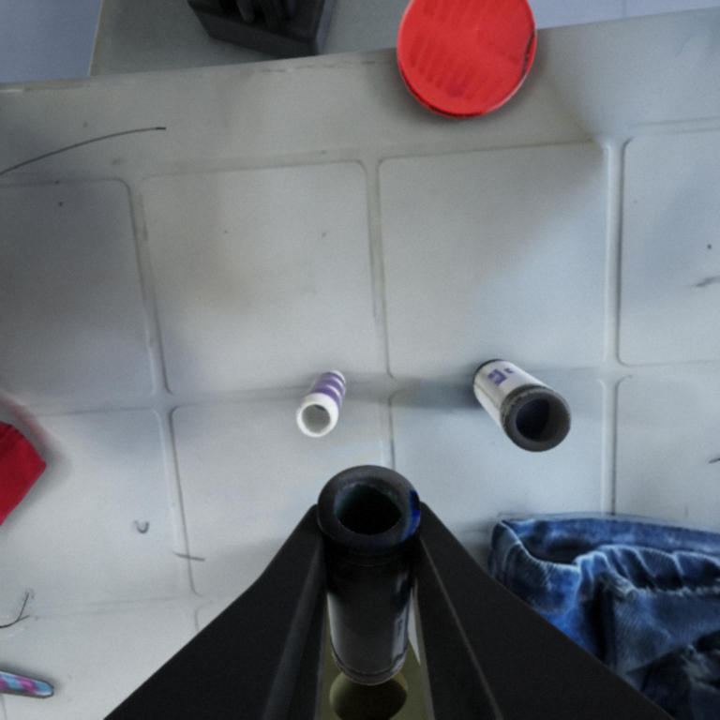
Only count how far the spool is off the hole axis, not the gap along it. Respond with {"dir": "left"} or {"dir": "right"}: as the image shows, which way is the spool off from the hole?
{"dir": "right"}

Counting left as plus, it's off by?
-2 mm

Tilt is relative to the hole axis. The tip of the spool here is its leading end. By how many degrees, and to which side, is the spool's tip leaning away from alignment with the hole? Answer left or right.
3 degrees, left

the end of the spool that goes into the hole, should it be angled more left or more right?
right

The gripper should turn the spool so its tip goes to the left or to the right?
So the tip goes to the right.

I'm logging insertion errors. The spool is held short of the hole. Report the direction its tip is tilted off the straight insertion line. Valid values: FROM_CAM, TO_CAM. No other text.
FROM_CAM

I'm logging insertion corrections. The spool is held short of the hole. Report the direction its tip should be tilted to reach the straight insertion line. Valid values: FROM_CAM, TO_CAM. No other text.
TO_CAM

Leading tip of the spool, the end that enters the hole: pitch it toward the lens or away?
Toward the lens
